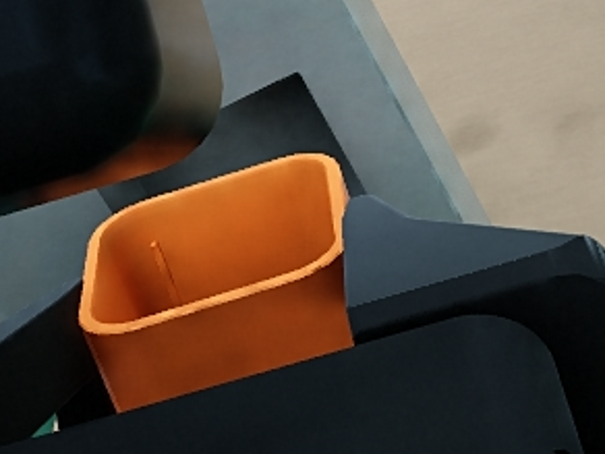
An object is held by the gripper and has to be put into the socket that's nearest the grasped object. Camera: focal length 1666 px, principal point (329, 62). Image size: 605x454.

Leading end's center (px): (256, 295)
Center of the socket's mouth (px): (253, 224)
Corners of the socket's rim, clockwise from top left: (86, 173), (298, 70), (412, 272), (211, 365)
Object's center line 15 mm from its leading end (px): (258, 354)
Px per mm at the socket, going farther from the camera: 6.2
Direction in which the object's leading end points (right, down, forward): [-0.06, -0.34, 0.94]
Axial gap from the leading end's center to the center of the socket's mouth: 22.1 mm
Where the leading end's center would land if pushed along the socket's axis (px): (252, 211)
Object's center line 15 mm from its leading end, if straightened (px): (259, 362)
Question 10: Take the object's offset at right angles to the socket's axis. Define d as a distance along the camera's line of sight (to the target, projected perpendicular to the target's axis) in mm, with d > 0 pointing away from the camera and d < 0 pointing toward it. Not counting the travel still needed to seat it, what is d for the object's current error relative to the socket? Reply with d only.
-2.1
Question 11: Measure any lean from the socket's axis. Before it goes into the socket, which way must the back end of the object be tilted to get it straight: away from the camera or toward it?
The back end must be tilted 4° away from the camera.
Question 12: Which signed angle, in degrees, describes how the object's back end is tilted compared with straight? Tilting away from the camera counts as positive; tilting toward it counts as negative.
-4°
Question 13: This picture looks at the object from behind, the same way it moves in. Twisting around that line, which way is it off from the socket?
Clockwise.
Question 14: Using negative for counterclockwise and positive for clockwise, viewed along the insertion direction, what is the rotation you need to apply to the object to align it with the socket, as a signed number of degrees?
-10°
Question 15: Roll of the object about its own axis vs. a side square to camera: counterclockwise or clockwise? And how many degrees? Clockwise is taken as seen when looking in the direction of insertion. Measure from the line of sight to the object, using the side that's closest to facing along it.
Counterclockwise, 16°
